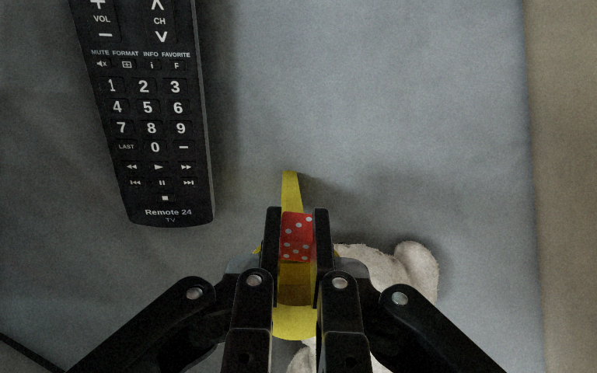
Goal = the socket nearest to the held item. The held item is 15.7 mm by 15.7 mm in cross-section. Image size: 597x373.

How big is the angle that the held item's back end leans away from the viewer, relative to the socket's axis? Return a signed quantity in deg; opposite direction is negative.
-8
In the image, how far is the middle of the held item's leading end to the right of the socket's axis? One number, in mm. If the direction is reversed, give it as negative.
-0.2
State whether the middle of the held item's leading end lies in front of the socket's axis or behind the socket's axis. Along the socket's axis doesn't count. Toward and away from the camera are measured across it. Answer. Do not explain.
behind
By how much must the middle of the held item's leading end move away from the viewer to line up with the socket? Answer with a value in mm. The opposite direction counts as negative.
-2.3
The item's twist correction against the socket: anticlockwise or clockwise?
The twist correction is anticlockwise.
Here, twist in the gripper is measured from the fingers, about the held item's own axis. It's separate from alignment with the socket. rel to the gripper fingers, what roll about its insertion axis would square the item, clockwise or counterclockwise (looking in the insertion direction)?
counterclockwise
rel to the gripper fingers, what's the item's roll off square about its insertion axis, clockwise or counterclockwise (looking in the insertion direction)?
clockwise
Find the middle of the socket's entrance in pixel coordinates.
(296, 266)
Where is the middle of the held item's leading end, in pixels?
(297, 247)
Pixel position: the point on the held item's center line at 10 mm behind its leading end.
(298, 233)
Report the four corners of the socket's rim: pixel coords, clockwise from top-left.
(273, 250), (316, 249), (321, 283), (273, 284)
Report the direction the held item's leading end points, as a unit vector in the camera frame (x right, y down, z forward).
[-0.05, 0.72, 0.69]
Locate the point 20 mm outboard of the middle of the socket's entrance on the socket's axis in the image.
(298, 234)
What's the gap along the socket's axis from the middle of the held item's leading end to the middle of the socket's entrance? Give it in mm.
9.4 mm
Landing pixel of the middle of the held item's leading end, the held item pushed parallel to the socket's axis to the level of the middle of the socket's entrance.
(296, 262)
